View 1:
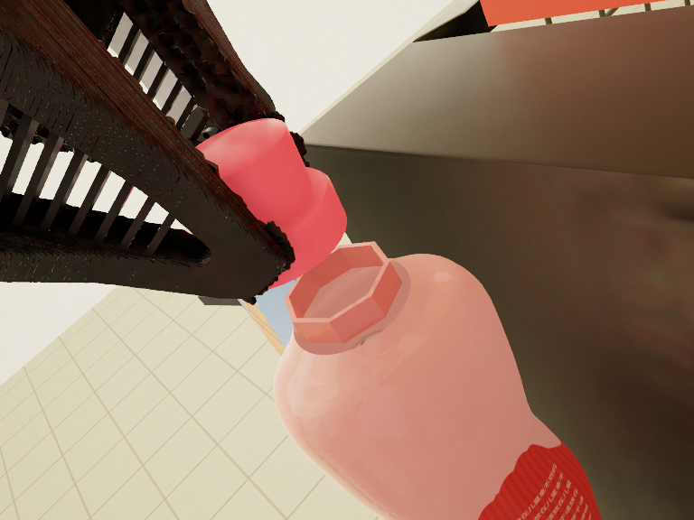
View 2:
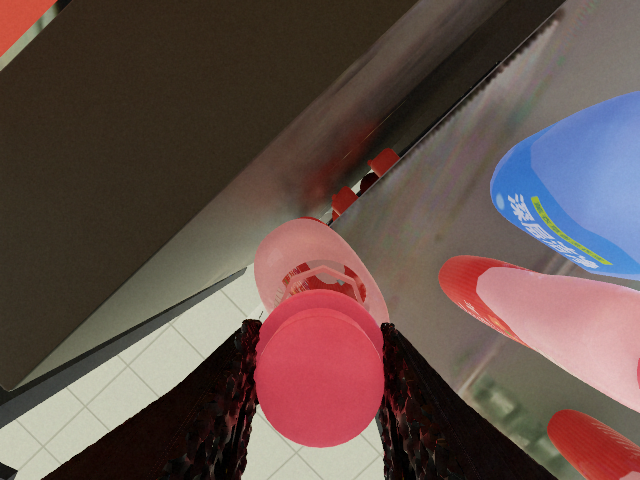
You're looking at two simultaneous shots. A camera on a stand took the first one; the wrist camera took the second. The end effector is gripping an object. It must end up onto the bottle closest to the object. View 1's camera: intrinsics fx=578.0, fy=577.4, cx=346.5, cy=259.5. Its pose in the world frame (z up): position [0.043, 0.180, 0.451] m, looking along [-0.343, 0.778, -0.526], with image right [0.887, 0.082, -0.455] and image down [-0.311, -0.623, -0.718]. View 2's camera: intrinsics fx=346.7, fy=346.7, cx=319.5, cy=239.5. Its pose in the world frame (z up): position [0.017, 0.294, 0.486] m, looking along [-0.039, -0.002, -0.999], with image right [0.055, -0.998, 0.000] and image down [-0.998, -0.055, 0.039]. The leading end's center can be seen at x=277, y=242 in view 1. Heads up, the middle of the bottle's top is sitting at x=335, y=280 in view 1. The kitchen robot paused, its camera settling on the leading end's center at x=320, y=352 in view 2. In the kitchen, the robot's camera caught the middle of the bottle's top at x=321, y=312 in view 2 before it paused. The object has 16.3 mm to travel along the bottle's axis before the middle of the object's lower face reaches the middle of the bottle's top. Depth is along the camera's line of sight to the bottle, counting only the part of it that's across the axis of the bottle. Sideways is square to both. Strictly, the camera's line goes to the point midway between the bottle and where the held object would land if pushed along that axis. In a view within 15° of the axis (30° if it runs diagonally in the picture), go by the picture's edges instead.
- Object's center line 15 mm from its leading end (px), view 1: x=251, y=192
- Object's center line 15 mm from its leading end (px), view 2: x=320, y=366
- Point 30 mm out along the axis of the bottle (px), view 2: x=322, y=342
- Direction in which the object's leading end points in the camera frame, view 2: [0.00, 0.09, 1.00]
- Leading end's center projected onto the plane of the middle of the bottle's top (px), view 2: x=320, y=334
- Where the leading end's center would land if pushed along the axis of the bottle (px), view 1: x=309, y=288

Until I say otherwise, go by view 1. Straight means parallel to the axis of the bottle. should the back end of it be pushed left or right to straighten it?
left

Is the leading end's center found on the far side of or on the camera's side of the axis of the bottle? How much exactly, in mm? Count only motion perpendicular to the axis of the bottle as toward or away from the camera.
Far side, 3.6 mm

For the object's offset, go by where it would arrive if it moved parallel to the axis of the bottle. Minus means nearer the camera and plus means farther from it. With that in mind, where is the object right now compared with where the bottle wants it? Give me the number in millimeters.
+3.6 mm

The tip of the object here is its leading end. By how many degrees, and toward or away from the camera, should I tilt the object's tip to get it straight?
3.0 degrees, toward the camera.

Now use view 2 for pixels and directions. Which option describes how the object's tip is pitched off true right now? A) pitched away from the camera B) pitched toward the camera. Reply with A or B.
A

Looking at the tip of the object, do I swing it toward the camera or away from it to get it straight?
Toward
